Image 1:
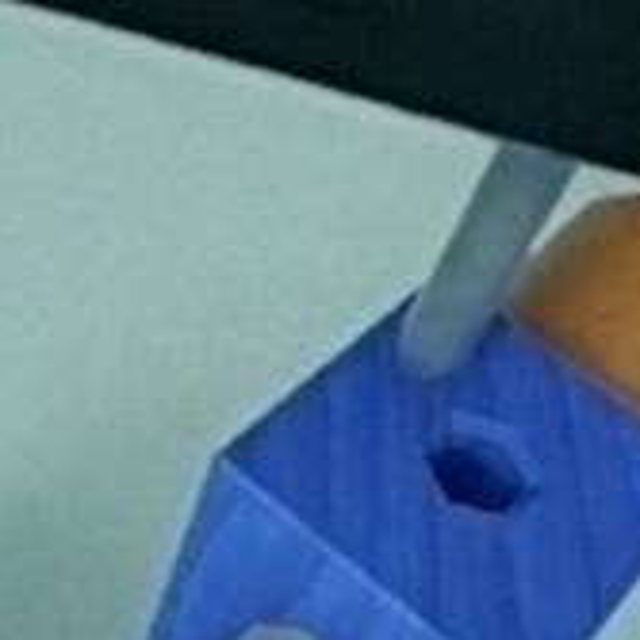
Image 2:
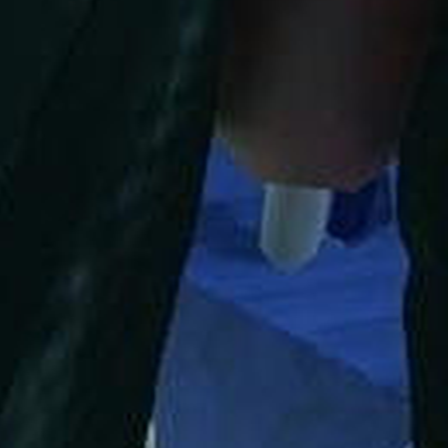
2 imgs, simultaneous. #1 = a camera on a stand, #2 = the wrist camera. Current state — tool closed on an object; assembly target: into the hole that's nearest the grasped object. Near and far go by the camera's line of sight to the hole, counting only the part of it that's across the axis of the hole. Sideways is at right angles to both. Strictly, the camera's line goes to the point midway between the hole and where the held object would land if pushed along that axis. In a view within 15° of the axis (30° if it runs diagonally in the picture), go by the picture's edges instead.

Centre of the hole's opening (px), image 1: [481, 464]
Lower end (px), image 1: [416, 373]
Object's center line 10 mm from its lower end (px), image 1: [481, 256]
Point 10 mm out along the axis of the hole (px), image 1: [550, 350]
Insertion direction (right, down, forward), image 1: [-0.24, 0.62, 0.75]
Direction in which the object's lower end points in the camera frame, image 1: [-0.26, 0.61, 0.75]
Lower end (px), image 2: [286, 255]
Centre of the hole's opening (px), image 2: [345, 197]
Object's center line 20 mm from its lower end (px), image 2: [307, 122]
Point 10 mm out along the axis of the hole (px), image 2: [358, 138]
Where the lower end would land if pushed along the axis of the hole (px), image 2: [286, 261]
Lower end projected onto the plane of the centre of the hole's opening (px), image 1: [410, 385]

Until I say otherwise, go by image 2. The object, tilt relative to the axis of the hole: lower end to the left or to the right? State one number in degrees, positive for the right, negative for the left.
0

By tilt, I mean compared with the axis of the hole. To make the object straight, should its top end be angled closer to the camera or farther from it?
It should be angled closer to the camera.

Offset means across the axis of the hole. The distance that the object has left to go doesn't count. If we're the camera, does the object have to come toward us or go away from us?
away from us

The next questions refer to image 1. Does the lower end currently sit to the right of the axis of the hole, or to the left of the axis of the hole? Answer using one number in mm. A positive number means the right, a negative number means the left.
-5.9

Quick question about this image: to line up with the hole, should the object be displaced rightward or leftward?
It should be displaced rightward.
